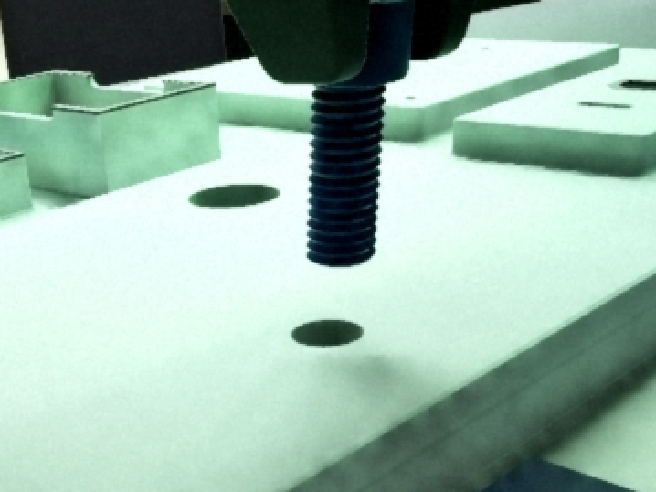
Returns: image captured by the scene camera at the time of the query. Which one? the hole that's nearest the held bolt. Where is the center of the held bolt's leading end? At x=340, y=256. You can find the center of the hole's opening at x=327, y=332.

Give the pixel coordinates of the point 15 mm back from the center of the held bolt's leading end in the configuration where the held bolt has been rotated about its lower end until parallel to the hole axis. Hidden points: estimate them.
x=338, y=124

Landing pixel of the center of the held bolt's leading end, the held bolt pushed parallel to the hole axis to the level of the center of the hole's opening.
x=342, y=336

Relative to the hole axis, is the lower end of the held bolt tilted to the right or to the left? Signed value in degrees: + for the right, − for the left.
-4

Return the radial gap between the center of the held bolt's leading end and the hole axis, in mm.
2.4 mm
